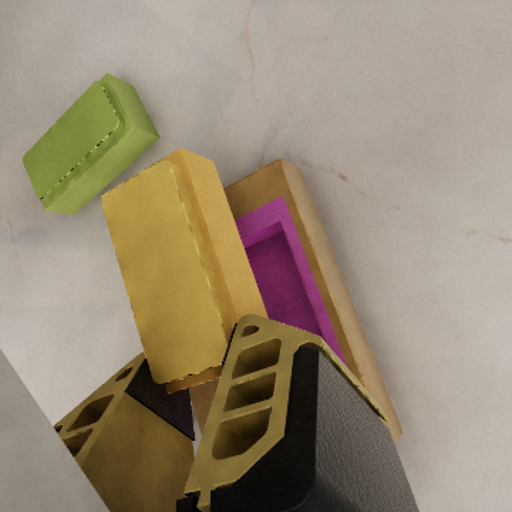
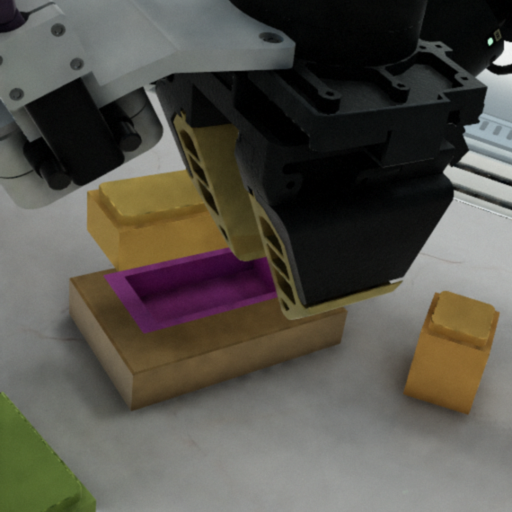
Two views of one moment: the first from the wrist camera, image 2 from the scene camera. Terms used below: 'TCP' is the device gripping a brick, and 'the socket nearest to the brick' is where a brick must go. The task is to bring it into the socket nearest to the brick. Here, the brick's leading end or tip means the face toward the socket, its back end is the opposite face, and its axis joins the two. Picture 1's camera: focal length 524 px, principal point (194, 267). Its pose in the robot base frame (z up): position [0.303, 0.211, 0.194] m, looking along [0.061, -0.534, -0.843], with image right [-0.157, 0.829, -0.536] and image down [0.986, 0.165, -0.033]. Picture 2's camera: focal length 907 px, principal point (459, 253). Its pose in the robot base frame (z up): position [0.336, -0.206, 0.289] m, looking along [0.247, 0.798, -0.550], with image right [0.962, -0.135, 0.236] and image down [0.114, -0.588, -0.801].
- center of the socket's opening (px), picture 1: (269, 325)
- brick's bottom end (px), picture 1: (203, 273)
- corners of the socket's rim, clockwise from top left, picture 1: (202, 257), (280, 220), (348, 406), (258, 429)
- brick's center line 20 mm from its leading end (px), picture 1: (168, 272)
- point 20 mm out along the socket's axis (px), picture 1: (243, 329)
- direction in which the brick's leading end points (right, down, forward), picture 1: [0.52, 0.04, 0.86]
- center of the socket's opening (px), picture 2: (210, 281)
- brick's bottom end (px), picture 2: (176, 235)
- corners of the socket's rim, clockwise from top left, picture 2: (124, 276), (256, 246), (292, 287), (157, 323)
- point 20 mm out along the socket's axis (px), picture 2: (214, 247)
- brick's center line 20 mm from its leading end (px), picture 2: (178, 195)
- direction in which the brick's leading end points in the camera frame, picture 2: [-0.23, 0.81, 0.53]
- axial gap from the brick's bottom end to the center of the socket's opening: 32.0 mm
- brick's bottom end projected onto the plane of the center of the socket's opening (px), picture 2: (171, 293)
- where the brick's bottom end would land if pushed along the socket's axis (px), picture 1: (249, 275)
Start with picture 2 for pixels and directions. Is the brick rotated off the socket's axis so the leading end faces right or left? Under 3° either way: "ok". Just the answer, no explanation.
ok
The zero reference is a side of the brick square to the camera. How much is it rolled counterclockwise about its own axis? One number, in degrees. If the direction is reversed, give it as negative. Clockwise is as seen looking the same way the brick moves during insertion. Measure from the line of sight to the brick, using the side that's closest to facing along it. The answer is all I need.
27
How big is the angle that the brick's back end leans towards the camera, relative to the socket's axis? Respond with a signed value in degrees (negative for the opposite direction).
-1
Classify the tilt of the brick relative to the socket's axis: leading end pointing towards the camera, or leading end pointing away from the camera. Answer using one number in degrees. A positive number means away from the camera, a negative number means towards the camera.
-1
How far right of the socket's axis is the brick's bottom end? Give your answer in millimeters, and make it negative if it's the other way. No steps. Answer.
-16.5
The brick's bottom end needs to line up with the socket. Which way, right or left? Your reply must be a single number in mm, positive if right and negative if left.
16.5
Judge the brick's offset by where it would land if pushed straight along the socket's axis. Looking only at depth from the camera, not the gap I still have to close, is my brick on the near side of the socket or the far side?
It's on the near side.
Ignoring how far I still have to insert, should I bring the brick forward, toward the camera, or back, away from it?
I should bring it back.
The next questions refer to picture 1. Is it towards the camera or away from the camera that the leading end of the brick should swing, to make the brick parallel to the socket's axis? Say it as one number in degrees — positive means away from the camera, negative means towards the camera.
-1
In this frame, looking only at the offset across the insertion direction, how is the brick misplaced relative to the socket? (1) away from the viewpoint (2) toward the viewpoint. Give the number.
1
